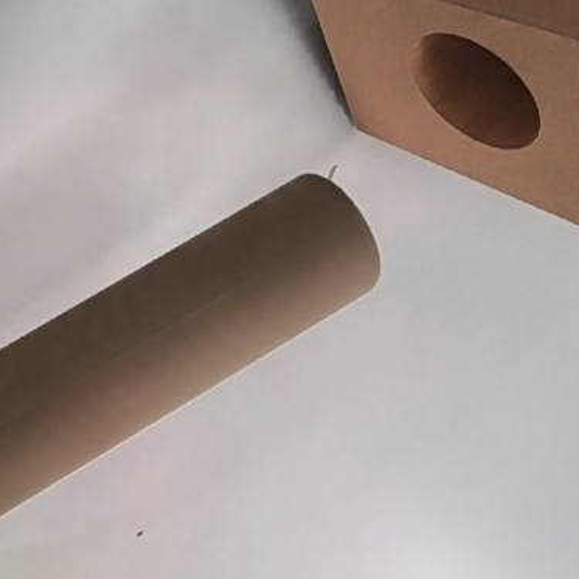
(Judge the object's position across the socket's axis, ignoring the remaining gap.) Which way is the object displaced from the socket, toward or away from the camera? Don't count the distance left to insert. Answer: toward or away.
away

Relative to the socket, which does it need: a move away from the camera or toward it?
toward

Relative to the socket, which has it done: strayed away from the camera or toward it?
away

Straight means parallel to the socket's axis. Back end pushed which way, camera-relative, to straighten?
Away from the camera.

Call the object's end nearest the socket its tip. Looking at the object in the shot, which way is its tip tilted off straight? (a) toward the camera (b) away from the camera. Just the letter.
b

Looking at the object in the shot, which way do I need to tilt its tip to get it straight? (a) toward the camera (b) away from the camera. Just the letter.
a

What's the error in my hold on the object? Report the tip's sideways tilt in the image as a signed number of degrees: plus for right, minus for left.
15°

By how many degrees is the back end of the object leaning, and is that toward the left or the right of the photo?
15°, toward the left.
